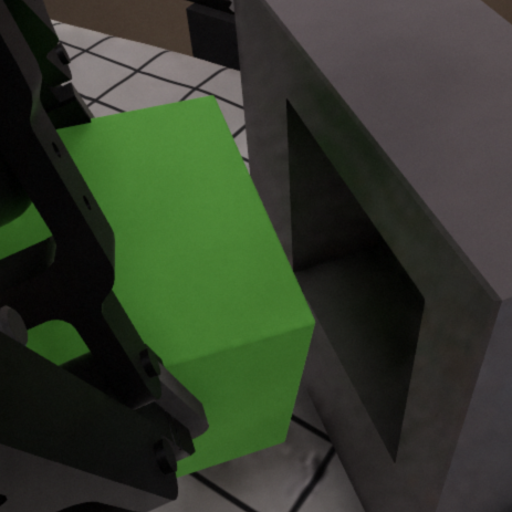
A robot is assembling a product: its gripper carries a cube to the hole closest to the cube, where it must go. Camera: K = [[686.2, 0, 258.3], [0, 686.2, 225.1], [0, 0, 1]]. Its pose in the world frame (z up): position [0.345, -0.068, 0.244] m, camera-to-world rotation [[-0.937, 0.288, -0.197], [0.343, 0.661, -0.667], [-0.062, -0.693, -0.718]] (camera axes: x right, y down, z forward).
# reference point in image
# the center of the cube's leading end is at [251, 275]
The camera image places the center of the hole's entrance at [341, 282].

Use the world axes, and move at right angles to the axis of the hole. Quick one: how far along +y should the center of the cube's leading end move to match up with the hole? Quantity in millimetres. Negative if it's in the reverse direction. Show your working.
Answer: Move down in the image ≈ 9.2 mm, along [0.00, 0.79, -0.61]
Move farther from the camera ≈ -5.0 mm, along [0.00, -0.61, -0.79]
y: 9.2 × 0.79 + -5.0 × -0.61 = 10.3 mm
So: 10.3

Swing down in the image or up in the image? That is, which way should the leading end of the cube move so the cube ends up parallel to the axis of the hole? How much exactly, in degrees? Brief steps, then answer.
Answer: Leading end at [251, 275]
50 mm back along its center line: [64, 325]
If it were straight, that would be at [68, 334]
The difference has a component of 9.7 px up in the image
At about 3.94 px/mm, that's 9.7 / 3.94 = 2.5 mm
Its tail end leans asin(2.5 / 50) = 3° that way, so its leading end points down in the image
So: 3° up

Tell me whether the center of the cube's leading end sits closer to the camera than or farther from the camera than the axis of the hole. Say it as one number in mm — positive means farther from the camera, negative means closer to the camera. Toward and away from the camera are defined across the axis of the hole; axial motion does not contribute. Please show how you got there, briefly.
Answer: Leading end at [251, 275], hole at [341, 282]
Gap along the axis ≈ 21.7 mm
Pushed straight in, it lands at [325, 251]
Its miss has a component of 5.1 px farther from the camera
Scale that way ≈ 1.03 px/mm
Offset = 5.1 / 1.03 = 5.0 mm
So: 5.0

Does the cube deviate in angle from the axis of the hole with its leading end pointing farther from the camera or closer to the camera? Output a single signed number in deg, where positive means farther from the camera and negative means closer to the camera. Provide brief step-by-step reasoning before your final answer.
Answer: If it were straight, the cube would be seen about 80° from end-on
It's seen about 77° from end-on
Its tail end leans 80 - 77 = 3° closer to the camera, so its leading end points farther from the camera
So: 3

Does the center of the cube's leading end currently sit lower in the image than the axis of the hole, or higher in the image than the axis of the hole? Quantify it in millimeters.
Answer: 9.2 mm higher

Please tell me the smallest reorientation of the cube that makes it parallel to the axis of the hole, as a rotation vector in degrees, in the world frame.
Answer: [0, 4, 0]

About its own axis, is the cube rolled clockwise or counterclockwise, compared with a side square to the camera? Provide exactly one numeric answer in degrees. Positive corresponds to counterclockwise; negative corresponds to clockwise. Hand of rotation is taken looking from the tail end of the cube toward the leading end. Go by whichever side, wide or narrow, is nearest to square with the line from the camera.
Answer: 31

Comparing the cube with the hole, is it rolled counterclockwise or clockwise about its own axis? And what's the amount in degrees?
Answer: 9° clockwise

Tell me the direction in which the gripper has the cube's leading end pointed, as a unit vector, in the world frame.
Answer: [-1.00, 0.01, -0.07]

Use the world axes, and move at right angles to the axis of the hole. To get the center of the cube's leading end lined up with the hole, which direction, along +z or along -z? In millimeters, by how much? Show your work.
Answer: Move down in the image ≈ 9.2 mm, along [0.00, 0.79, -0.61]
Move farther from the camera ≈ -5.0 mm, along [0.00, -0.61, -0.79]
z: 9.2 × -0.61 + -5.0 × -0.79 = -1.7 mm
So: 1.7 mm -z
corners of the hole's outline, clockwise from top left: [286, 96], [425, 299], [395, 464], [293, 272]
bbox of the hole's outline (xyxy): [286, 96, 425, 464]
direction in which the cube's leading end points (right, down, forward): [0.94, -0.23, 0.24]
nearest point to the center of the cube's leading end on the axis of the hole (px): [265, 307]
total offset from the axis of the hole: 10.4 mm
